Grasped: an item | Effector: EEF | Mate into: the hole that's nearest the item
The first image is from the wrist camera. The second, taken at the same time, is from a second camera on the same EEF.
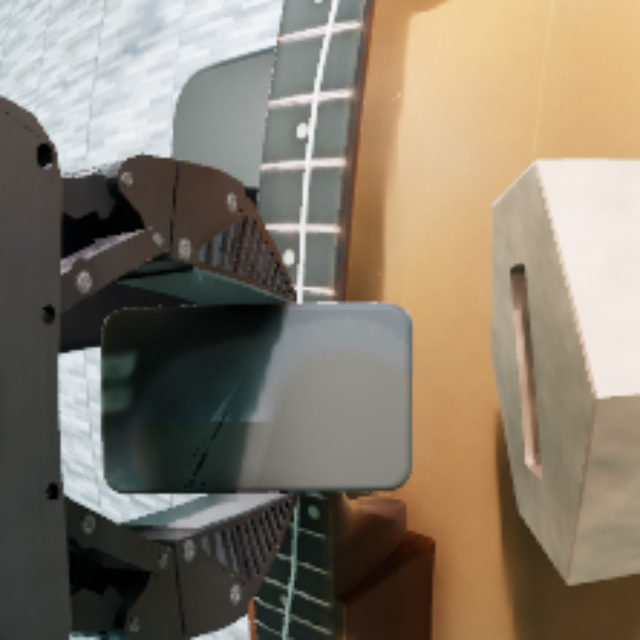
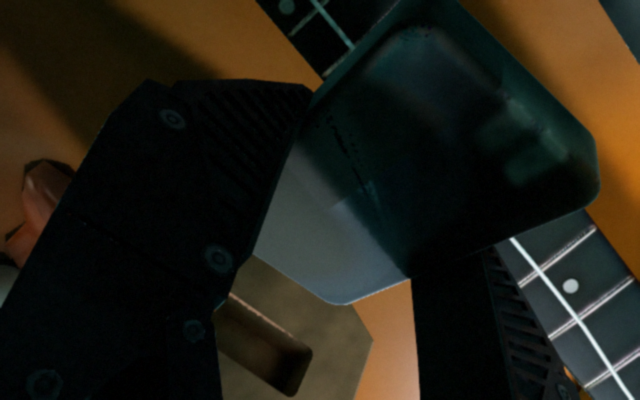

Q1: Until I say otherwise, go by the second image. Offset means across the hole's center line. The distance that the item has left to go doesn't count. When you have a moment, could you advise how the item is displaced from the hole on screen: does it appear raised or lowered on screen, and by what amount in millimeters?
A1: Raised, 19.3 mm

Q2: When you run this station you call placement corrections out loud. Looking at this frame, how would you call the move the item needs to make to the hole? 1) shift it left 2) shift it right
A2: 1

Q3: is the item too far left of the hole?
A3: no

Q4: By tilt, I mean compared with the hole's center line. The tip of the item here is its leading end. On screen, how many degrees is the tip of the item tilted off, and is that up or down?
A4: 6°, up

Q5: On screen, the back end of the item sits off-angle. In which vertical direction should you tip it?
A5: Up

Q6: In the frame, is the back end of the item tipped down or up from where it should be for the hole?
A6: down

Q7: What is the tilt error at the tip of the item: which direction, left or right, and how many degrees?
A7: Left, 5°

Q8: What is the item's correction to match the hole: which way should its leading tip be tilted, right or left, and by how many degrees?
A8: Right, 5 degrees

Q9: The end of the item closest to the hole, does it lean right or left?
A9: It leans left.

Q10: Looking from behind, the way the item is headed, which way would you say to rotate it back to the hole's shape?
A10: Clockwise.

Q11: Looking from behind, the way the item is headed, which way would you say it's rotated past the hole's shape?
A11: Counterclockwise.
